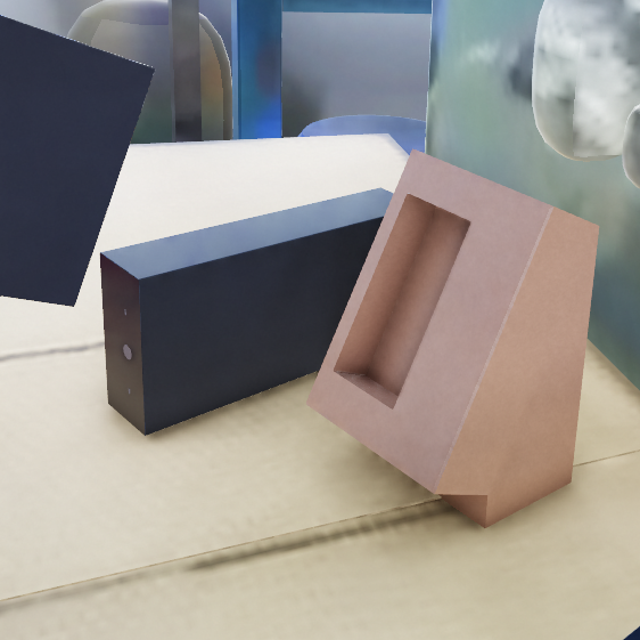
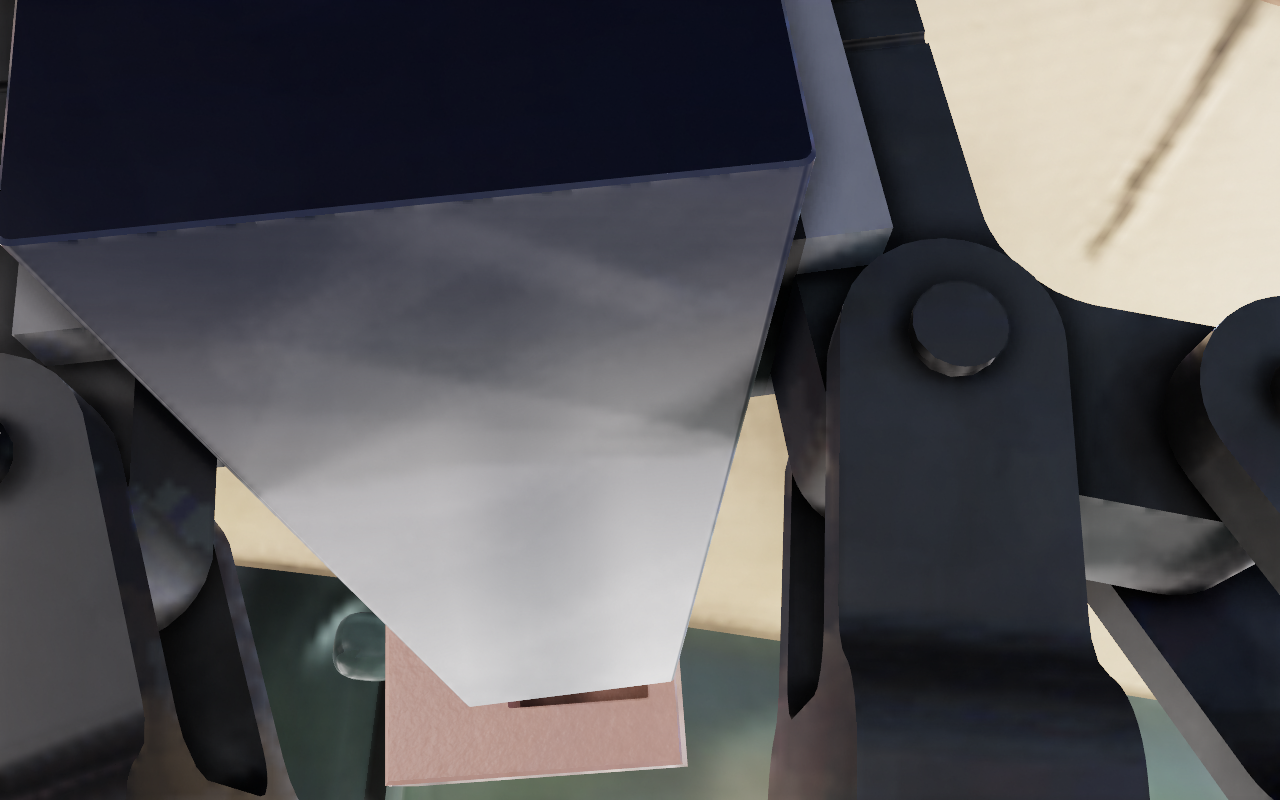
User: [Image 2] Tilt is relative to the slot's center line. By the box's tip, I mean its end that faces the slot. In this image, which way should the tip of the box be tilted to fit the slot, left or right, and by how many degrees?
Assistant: Right, 5.4 degrees
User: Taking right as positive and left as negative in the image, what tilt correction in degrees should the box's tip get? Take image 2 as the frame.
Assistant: 5.4°
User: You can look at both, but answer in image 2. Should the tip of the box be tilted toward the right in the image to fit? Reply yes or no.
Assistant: yes
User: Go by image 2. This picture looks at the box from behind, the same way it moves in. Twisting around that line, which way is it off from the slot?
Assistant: Counterclockwise.
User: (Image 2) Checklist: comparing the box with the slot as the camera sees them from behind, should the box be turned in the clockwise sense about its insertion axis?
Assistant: Yes
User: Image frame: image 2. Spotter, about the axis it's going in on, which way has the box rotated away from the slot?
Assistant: Counterclockwise
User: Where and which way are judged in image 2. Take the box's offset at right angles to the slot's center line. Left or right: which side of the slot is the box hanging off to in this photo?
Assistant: right
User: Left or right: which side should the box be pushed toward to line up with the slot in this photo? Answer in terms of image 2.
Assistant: left
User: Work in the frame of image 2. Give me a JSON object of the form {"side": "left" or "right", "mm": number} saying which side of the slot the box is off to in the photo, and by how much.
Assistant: {"side": "right", "mm": 15.0}
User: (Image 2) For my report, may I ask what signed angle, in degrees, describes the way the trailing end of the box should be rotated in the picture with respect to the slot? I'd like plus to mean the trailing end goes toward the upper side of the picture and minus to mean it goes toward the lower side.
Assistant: -3.1°
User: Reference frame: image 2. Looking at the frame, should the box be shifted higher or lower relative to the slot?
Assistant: Higher
